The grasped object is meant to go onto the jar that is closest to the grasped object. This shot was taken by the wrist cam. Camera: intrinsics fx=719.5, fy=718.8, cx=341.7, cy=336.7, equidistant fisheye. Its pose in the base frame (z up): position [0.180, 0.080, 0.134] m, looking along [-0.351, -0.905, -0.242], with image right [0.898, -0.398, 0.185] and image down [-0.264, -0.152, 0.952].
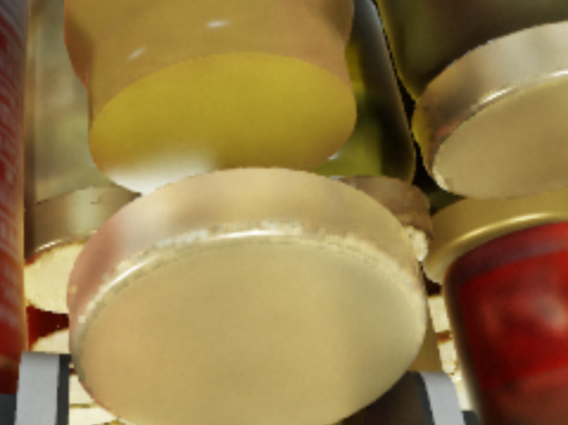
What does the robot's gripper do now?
Tilt the grasped object's rear end 21° away from the camera, pivoting on its leading end. Then push it straight on.
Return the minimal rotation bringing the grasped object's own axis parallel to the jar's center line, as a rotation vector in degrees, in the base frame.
[19, -9, 0]
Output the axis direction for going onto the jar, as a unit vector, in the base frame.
[0.00, 0.00, -1.00]
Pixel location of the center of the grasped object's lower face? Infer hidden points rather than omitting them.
(244, 301)
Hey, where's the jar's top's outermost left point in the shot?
(90, 159)
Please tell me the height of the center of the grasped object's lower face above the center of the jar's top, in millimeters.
28.0 mm
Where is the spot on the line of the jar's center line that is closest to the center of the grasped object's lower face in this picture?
(248, 301)
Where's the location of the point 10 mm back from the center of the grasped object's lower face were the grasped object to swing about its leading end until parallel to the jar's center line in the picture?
(254, 367)
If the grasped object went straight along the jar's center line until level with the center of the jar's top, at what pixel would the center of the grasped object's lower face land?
(220, 136)
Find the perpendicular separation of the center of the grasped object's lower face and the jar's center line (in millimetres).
0.7 mm
